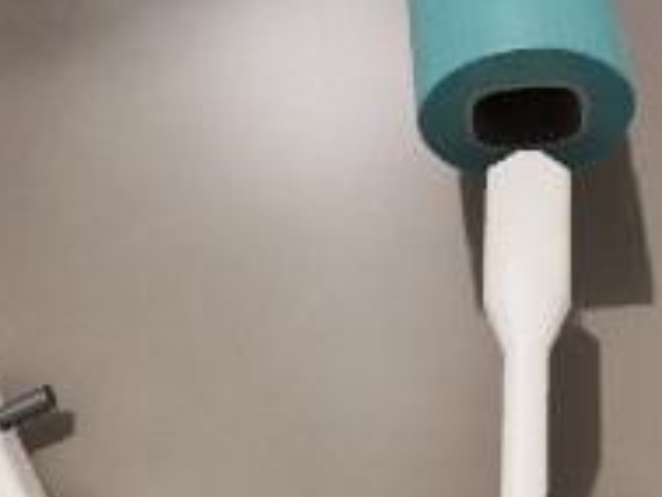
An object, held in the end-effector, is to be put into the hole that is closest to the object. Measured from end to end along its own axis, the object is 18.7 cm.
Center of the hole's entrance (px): [527, 117]
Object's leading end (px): [528, 156]
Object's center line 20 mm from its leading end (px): [527, 276]
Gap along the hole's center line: 2 mm
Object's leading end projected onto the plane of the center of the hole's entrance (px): [527, 146]
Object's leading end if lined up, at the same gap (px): [528, 127]

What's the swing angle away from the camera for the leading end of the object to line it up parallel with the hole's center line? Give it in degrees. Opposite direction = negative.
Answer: 7

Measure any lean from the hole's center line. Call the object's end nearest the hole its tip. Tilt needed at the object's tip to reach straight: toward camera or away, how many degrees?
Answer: Away, 7°

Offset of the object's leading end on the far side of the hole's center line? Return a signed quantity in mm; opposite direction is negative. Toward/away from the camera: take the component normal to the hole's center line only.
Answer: 7

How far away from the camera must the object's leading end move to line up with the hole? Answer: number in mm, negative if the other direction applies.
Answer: -7

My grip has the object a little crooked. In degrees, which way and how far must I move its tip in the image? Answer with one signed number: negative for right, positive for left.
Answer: 7°
